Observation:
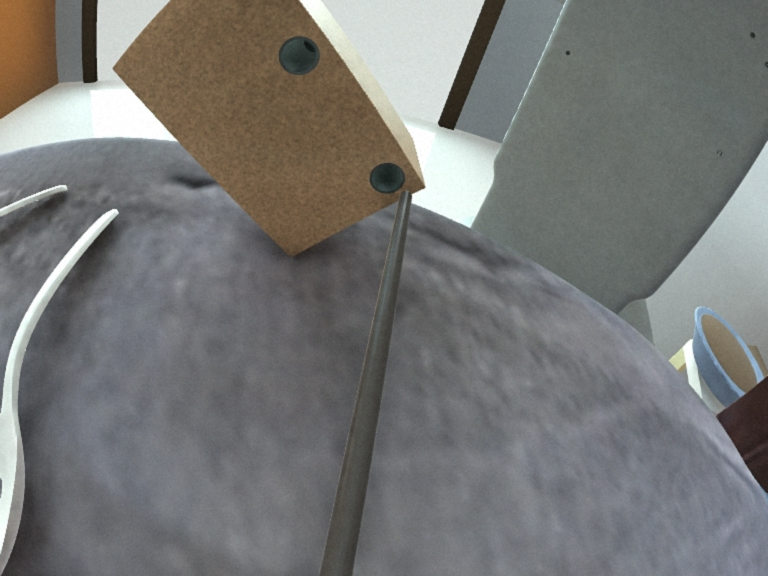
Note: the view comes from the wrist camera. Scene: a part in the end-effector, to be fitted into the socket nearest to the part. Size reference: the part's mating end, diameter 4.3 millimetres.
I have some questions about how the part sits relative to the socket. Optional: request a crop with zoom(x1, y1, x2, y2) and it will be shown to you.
zoom(350, 150, 470, 270)
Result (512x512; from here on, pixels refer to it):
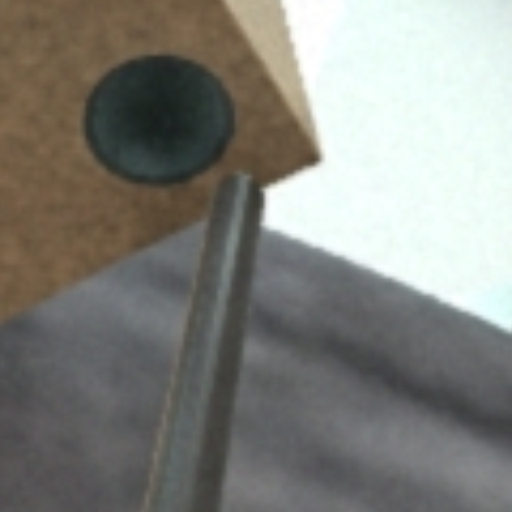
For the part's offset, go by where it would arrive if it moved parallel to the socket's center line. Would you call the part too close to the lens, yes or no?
No
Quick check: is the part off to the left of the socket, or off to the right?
It's off to the right.
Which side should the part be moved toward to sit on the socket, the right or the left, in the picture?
left
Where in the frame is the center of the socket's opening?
[158, 122]
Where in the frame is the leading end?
[239, 190]
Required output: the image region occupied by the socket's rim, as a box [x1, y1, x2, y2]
[95, 65, 222, 176]
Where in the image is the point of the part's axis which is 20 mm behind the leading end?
[211, 350]
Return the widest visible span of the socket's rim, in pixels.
129 px
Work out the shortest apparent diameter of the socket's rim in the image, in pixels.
110 px
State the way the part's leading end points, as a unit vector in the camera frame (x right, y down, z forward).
[0.14, -0.71, 0.69]
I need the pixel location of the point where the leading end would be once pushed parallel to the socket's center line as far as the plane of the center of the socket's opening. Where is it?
[234, 155]
